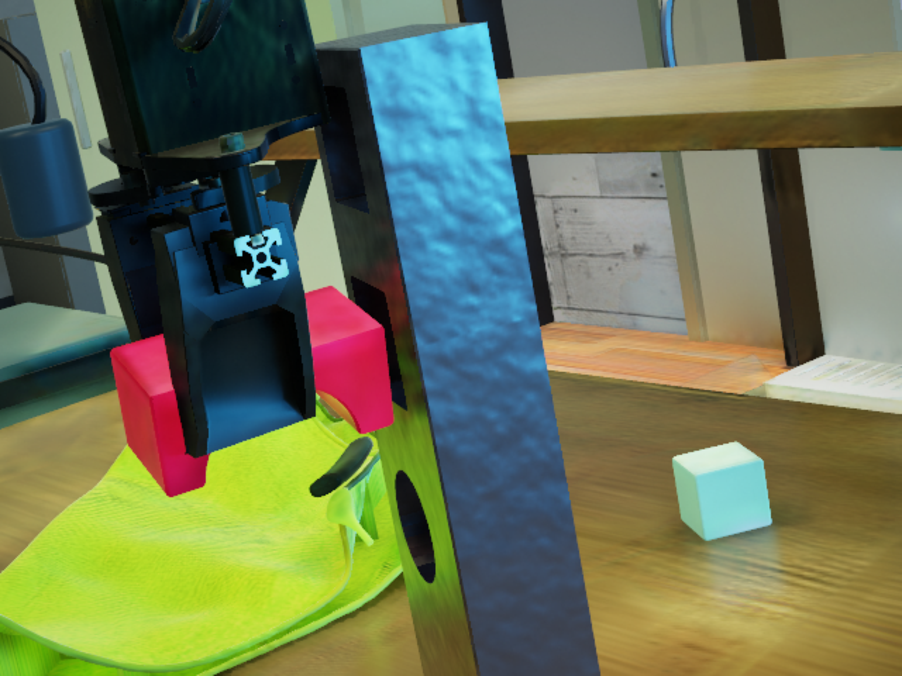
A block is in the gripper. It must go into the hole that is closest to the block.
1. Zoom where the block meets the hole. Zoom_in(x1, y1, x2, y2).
zoom_in(20, 196, 500, 676)
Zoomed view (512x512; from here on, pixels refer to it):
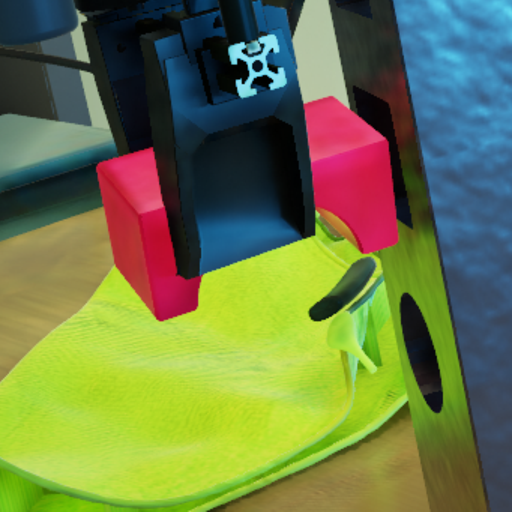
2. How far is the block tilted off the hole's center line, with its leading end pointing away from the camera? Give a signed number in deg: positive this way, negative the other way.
7
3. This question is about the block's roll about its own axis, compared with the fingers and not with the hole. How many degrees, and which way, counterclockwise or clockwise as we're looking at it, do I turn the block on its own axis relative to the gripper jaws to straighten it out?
14 degrees counterclockwise
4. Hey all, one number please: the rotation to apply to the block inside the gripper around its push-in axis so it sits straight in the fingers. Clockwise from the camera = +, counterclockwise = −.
-14°
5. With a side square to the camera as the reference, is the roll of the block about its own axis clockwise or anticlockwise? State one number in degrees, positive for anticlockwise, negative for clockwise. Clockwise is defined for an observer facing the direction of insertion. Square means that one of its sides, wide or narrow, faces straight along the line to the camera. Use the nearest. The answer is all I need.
-29
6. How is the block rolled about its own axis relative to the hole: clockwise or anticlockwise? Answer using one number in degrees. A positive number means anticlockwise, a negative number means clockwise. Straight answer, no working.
-14
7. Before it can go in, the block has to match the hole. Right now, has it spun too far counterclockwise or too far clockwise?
clockwise
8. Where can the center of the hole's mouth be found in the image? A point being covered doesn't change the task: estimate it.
[382, 155]
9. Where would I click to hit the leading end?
[366, 167]
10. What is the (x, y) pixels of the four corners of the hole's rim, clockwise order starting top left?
[352, 84], [389, 103], [413, 230], [375, 204]
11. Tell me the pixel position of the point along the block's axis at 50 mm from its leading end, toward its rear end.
[163, 230]
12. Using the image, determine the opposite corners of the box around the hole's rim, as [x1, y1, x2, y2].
[352, 84, 413, 230]
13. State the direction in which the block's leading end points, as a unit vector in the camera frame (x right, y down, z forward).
[0.88, -0.27, 0.39]
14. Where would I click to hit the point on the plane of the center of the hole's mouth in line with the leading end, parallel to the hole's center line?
[380, 164]
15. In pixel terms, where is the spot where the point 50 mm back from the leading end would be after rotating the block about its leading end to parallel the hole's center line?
[155, 221]
